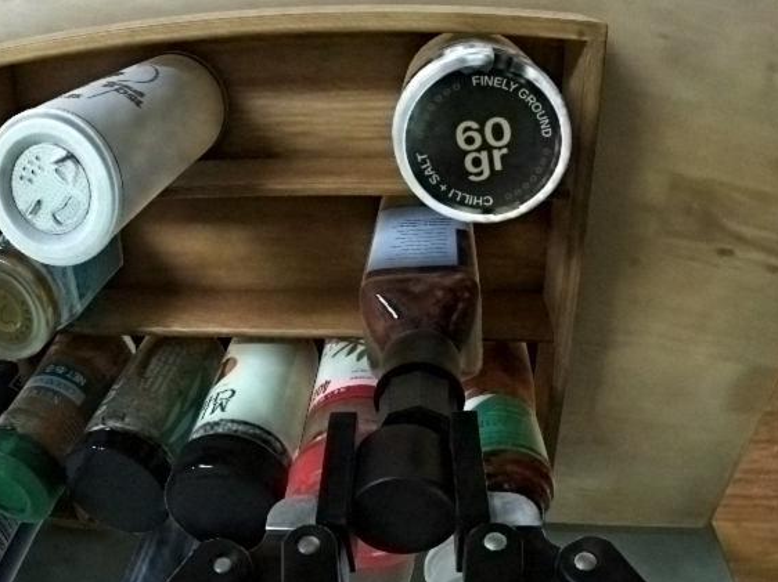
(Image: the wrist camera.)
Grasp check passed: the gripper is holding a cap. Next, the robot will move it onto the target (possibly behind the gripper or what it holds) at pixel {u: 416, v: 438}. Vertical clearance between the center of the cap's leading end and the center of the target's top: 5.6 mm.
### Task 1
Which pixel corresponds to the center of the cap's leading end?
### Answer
[404, 463]
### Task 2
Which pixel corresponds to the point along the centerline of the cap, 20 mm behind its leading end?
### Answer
[404, 518]
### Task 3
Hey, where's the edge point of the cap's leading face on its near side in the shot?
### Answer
[405, 423]
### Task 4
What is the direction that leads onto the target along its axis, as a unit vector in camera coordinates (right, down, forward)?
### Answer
[-0.04, -0.53, 0.85]
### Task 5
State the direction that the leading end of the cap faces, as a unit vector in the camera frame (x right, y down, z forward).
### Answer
[-0.08, -0.51, 0.86]
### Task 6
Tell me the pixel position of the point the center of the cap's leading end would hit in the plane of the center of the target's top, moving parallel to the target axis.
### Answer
[404, 449]
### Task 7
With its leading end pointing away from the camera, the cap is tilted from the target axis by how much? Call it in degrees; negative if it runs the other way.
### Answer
1.2
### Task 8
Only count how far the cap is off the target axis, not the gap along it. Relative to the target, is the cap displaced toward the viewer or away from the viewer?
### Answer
Away from the viewer
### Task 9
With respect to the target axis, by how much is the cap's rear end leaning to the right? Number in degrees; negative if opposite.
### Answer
2.0
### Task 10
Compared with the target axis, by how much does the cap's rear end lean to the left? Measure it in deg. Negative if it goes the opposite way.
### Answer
-2.0
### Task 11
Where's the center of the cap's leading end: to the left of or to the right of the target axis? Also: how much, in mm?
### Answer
left, 3.0 mm
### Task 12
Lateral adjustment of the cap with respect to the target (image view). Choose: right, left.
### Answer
Right
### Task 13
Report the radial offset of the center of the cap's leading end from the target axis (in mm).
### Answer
5.1 mm
